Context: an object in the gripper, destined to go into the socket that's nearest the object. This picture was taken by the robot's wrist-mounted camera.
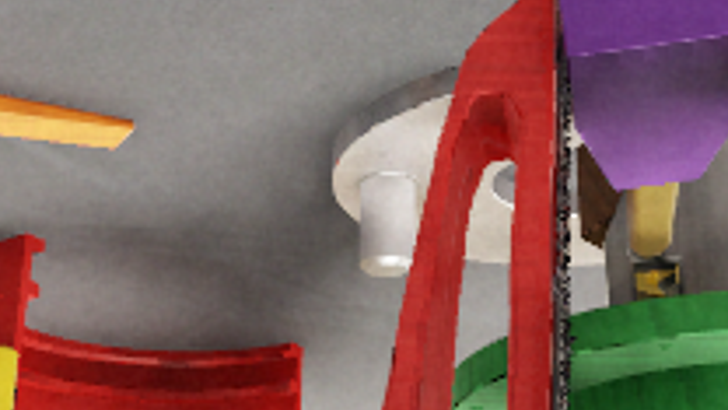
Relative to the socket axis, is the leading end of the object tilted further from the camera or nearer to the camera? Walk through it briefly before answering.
If it were straight, the object would be seen about 20° from end-on
It's seen about 14° from end-on
Its rear end leans 20 - 14 = 6° nearer to the camera, so its leading end points further from the camera
Answer: further
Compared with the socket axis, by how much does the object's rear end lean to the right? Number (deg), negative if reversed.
0
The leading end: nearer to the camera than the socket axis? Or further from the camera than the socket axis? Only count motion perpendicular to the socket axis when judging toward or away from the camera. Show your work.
Leading end at (648, 238), socket at (657, 281)
Gap along the axis ≈ 10.3 mm
Pushed straight in, it lands at (646, 266)
Its miss has a component of 14.7 px further from the camera
Scale that way ≈ 7.48 px/mm
Offset = 14.7 / 7.48 = 2.0 mm
Answer: further
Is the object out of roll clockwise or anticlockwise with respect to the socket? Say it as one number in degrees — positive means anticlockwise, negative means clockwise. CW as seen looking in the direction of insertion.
5
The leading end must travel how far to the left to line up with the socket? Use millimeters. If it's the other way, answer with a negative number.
-1.6
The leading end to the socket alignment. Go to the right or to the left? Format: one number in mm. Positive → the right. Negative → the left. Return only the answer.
1.6
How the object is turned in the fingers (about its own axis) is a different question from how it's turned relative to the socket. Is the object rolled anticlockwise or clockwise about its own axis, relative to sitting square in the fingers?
anticlockwise
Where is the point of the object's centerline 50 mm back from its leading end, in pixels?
(656, 107)
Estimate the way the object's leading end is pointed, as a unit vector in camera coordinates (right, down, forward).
[0.00, 0.34, 0.94]
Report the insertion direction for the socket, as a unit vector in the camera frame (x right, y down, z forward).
[-0.01, 0.44, 0.90]
